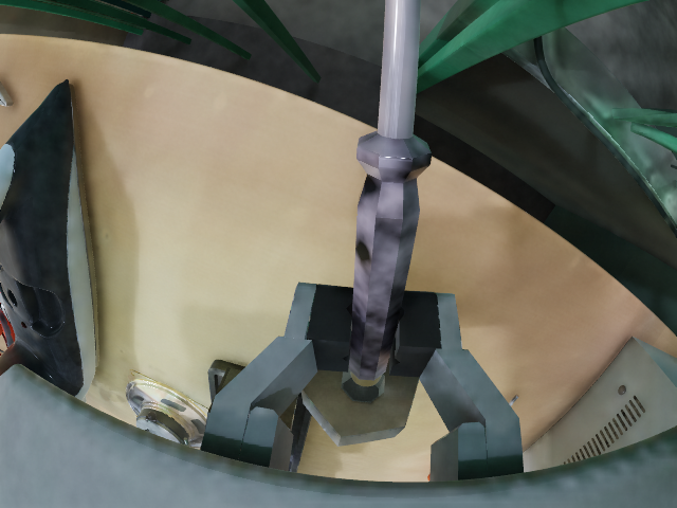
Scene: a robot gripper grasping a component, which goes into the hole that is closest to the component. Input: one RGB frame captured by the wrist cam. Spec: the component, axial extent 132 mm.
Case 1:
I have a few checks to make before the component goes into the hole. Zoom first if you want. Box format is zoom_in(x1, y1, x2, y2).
zoom_in(300, 280, 460, 440)
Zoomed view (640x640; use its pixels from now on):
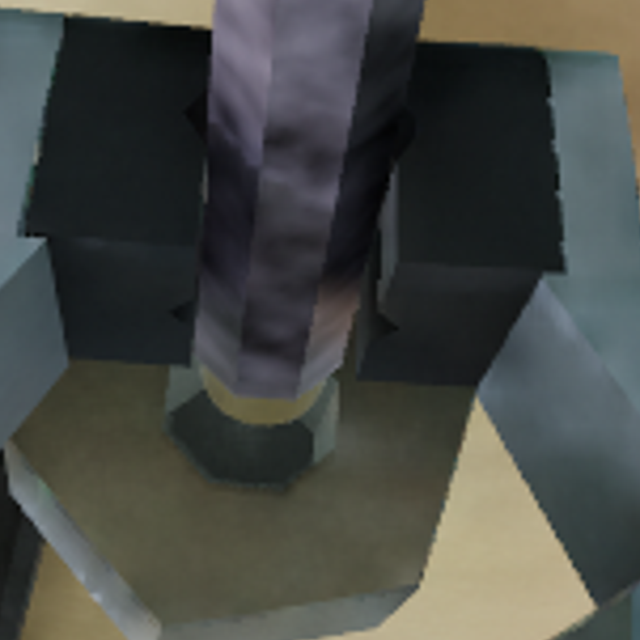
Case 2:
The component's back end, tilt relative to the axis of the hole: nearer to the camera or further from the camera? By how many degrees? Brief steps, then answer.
Leading end at (262, 375)
30 mm back along its center line: (298, 142)
If it were straight, that would be at (324, 181)
The difference has a component of 31.8 px further from the camera
At about 13.47 px/mm, that's 31.8 / 13.47 = 2.4 mm
Its back end leans asin(2.4 / 30) = 5° that way, so its leading end points nearer to the camera
So: further, 5 deg
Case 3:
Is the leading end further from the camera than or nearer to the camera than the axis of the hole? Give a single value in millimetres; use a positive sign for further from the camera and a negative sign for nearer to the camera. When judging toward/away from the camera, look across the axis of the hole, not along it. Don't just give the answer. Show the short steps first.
Leading end at (262, 375), hole at (252, 406)
Gap along the axis ≈ 8.7 mm
Pushed straight in, it lands at (250, 413)
Its miss has a component of 7.2 px nearer to the camera
Scale that way ≈ 10.47 px/mm
Offset = 7.2 / 10.47 = 0.7 mm
So: -0.7
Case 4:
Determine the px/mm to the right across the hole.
11.5
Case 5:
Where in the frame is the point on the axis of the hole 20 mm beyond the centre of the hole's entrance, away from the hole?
(284, 307)
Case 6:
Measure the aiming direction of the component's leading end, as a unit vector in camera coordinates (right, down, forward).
[0.00, 0.78, 0.63]
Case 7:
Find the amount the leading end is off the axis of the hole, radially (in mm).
0.7 mm
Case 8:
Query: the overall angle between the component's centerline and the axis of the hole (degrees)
6 deg
